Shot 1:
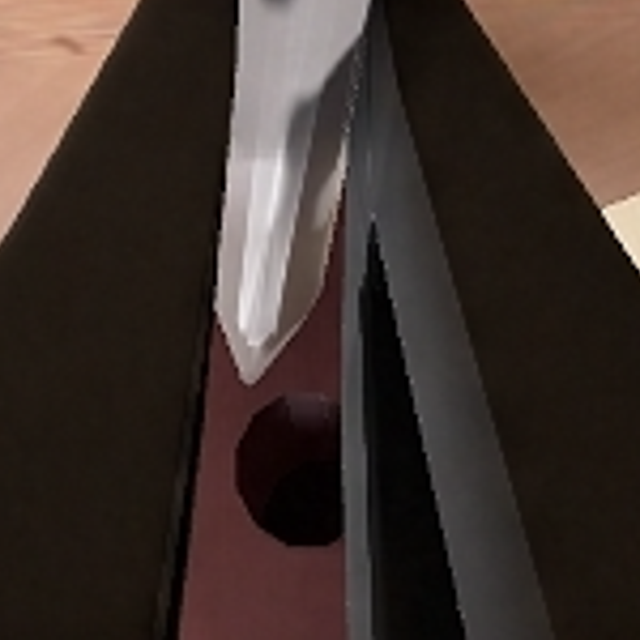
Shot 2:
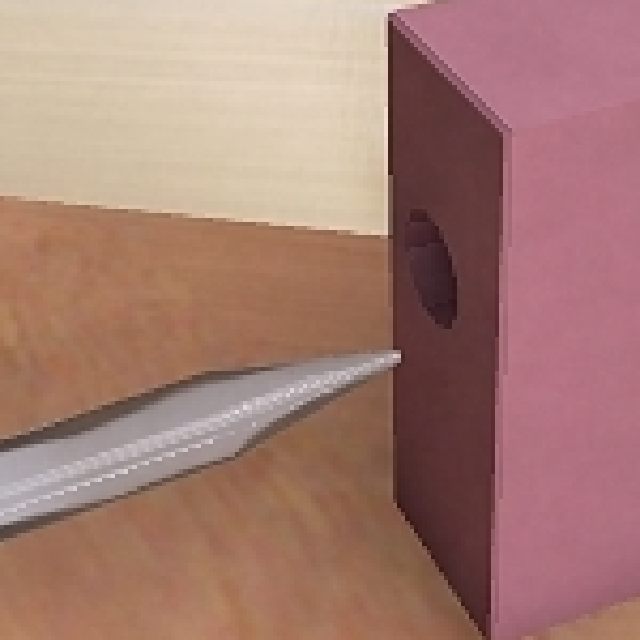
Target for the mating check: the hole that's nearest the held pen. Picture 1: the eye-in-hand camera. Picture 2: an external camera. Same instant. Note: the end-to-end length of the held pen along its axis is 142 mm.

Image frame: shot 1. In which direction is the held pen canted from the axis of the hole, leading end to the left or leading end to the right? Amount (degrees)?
8.8° left
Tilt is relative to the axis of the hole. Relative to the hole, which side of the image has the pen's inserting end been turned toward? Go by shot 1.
Left
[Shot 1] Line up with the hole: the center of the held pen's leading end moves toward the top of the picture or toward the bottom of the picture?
down
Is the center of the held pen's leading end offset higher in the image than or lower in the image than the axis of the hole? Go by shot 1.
higher
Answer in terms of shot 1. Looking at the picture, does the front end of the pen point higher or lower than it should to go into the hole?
lower
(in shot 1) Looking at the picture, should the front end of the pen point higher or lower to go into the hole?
higher
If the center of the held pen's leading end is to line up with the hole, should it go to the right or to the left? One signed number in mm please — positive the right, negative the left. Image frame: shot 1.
3.5
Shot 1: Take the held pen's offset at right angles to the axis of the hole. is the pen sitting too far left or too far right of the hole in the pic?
too far left
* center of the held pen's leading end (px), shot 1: [249, 378]
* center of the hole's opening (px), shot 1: [305, 468]
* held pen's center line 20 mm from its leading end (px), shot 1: [267, 244]
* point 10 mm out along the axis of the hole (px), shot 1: [296, 438]
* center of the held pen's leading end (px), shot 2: [399, 354]
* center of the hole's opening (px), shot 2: [431, 268]
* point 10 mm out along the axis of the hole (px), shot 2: [323, 298]
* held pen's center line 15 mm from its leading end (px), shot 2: [231, 412]
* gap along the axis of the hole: 4.7 mm
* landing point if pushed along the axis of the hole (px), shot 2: [449, 340]
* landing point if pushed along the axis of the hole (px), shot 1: [254, 393]
